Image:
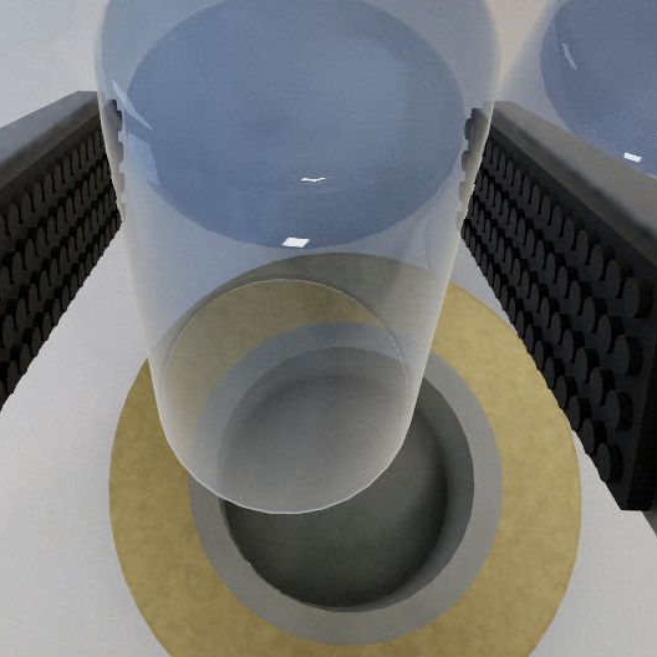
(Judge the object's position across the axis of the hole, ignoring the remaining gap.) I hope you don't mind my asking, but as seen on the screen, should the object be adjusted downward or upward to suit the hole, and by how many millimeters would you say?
Downward, 19.7 mm
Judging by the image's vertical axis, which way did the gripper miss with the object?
Up
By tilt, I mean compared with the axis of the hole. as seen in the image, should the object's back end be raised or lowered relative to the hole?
it should be lowered.
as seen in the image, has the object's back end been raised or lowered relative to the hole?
it's been raised.
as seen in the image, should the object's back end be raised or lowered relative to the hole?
it should be lowered.
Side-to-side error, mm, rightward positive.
-15.0 mm
